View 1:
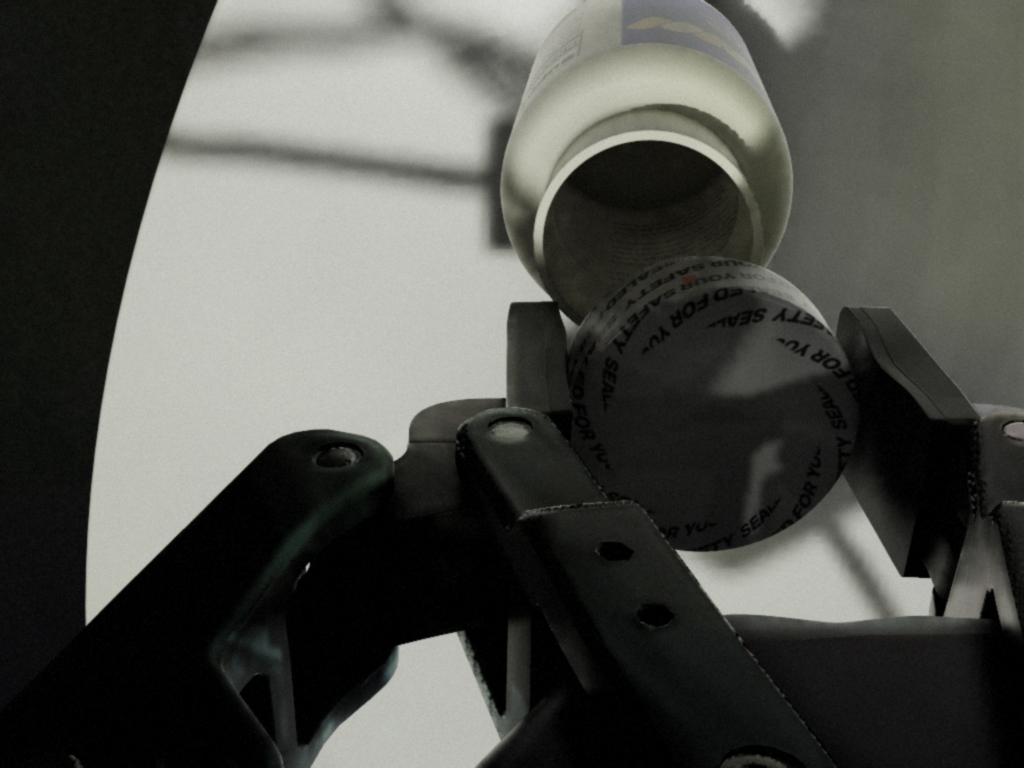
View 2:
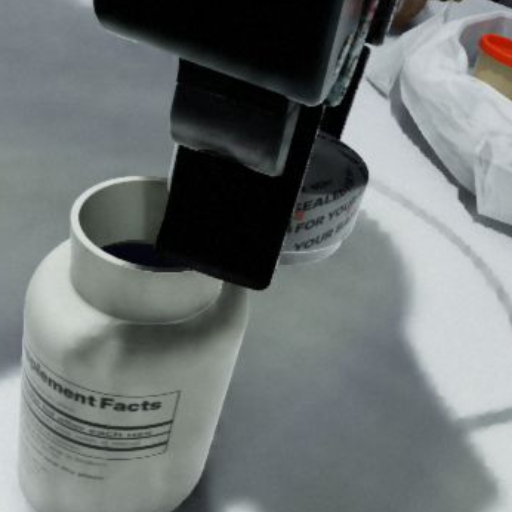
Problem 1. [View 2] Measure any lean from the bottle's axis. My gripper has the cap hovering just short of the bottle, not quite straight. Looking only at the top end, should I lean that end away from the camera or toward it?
Toward the camera.

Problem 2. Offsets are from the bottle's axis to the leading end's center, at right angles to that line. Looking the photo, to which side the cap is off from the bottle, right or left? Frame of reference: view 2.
Right

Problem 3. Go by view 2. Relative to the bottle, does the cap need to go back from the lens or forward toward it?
Forward toward the lens, 3 mm.
